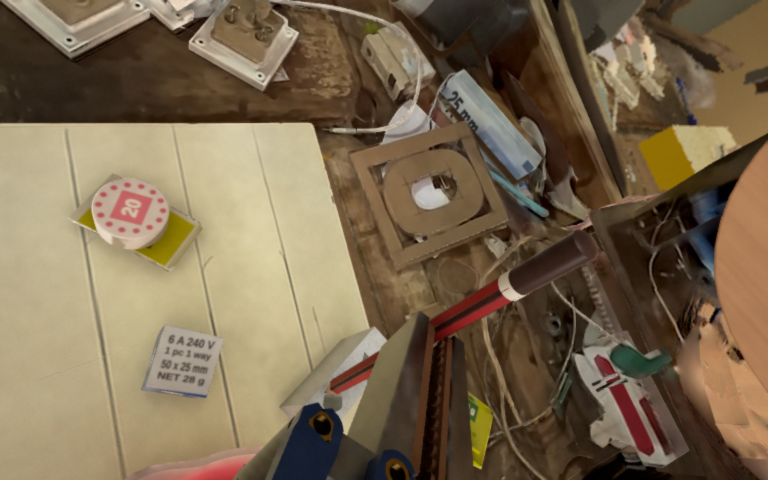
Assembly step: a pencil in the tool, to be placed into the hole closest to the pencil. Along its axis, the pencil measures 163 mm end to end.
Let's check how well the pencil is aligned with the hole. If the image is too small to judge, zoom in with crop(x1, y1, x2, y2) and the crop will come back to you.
crop(270, 350, 370, 450)
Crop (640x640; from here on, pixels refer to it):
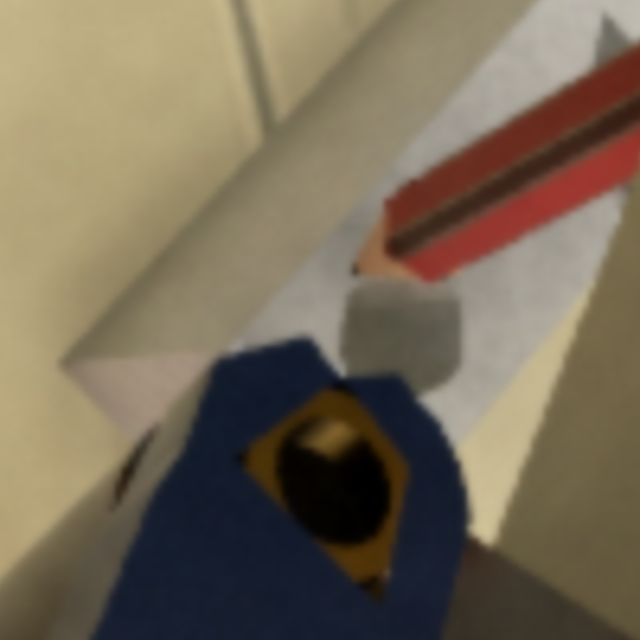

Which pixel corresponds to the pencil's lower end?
[352, 272]

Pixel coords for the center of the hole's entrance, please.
[402, 332]

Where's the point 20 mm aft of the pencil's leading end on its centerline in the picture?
[454, 214]

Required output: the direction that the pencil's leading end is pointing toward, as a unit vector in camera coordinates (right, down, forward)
[-0.47, 0.47, 0.75]

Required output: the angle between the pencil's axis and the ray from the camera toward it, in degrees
24

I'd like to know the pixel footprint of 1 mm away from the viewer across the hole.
11.9

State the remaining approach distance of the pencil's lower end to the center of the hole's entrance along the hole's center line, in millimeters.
1 mm

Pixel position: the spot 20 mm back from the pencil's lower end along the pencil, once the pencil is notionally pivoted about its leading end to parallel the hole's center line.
[448, 258]

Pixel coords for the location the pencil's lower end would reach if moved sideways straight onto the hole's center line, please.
[407, 331]

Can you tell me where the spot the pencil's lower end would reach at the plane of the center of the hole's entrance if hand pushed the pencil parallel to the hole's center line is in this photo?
[348, 272]

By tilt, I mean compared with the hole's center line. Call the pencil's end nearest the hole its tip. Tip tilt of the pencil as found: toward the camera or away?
As found, the tip is tilted 2° toward the camera.

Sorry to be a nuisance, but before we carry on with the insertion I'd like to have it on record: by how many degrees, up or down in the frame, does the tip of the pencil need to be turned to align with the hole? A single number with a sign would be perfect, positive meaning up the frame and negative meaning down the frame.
+9°

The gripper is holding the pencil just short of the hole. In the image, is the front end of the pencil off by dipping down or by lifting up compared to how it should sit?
down

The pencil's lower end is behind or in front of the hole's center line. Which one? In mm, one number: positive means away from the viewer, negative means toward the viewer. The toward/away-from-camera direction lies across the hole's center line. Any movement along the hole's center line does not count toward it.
-4

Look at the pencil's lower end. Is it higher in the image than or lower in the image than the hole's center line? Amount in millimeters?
5 mm higher

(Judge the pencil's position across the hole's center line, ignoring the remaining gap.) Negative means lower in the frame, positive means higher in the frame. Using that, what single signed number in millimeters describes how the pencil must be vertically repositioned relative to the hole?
-5 mm
